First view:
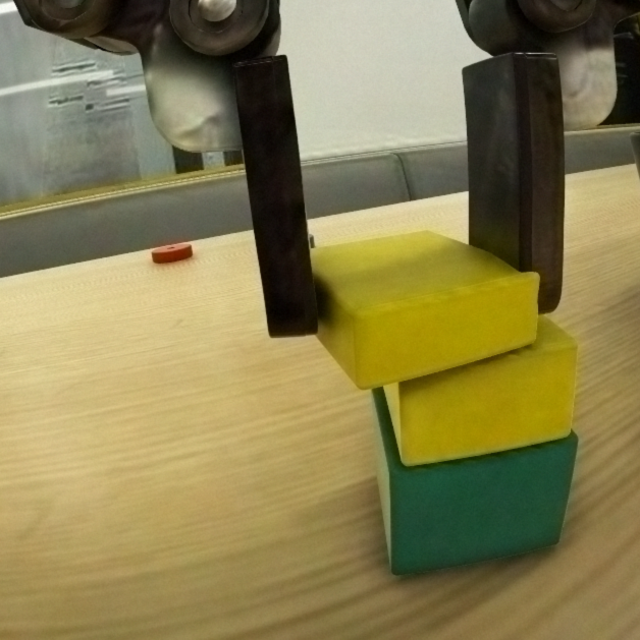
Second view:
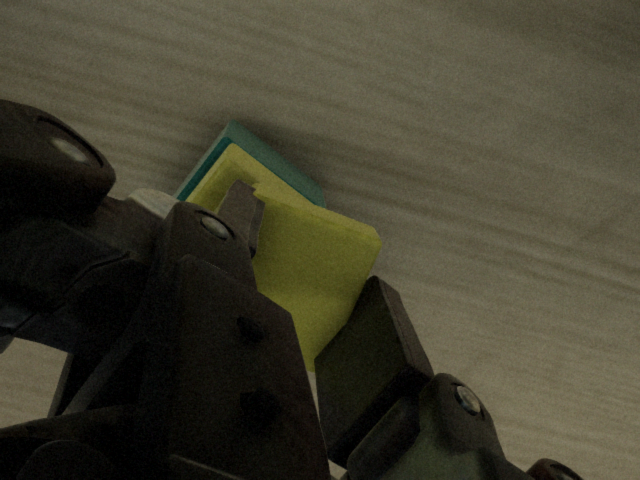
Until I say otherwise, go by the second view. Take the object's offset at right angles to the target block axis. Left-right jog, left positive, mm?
12.2 mm
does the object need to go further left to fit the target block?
yes
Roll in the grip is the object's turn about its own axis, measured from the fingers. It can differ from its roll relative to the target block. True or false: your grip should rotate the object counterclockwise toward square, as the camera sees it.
False
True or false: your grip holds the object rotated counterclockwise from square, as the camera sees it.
True
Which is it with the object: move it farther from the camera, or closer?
Move it closer to the camera, 2.2 mm.
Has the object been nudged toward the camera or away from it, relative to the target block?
Away from it
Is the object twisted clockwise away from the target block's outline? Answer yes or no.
No
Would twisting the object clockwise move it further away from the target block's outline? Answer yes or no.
No
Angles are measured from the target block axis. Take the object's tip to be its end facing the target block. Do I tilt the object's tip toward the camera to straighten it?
Yes.
